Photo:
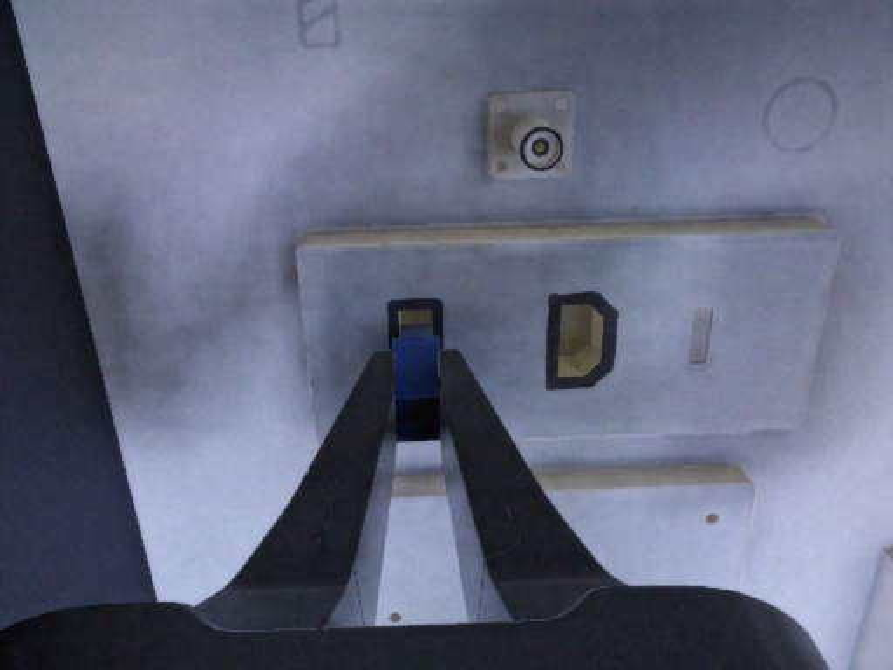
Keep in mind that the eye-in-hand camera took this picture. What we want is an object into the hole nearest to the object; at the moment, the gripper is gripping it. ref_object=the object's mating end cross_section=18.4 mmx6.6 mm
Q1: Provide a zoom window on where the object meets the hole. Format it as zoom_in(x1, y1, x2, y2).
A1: zoom_in(310, 280, 500, 470)
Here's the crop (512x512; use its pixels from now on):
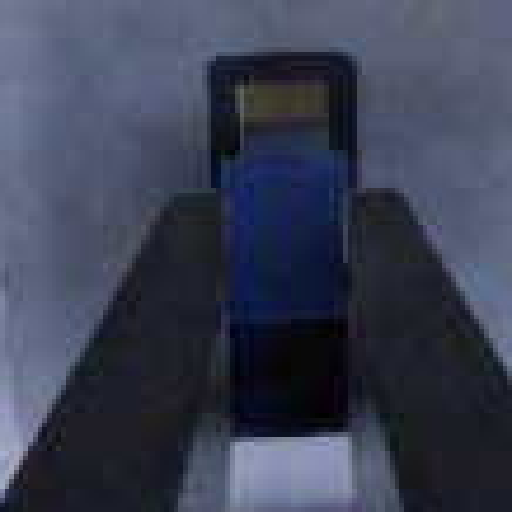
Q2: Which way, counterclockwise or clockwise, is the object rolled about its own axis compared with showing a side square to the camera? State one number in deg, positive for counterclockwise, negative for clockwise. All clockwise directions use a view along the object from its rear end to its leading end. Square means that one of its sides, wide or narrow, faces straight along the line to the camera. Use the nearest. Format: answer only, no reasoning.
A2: 2
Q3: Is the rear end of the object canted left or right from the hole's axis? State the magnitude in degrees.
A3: Right, 1°
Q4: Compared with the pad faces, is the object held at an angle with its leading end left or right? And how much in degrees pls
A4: 0°
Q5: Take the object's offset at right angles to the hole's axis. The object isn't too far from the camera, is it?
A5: Yes, it is.
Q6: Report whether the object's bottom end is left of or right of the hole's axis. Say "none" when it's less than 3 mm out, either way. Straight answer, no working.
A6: none
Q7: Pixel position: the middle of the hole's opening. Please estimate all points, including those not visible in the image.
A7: (286, 189)
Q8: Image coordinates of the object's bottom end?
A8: (288, 220)
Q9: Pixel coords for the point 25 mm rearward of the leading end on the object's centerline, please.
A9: (291, 375)
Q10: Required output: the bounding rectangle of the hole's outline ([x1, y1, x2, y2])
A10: [235, 80, 334, 293]
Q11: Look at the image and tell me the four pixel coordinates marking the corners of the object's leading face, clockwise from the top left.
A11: (242, 122), (323, 118), (332, 314), (255, 318)
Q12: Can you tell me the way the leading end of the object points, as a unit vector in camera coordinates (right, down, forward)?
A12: [-0.05, -0.42, 0.91]
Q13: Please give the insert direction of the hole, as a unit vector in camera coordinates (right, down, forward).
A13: [-0.03, -0.41, 0.91]
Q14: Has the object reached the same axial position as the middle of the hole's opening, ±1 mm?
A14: Yes
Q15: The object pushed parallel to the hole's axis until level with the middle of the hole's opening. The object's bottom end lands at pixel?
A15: (288, 219)
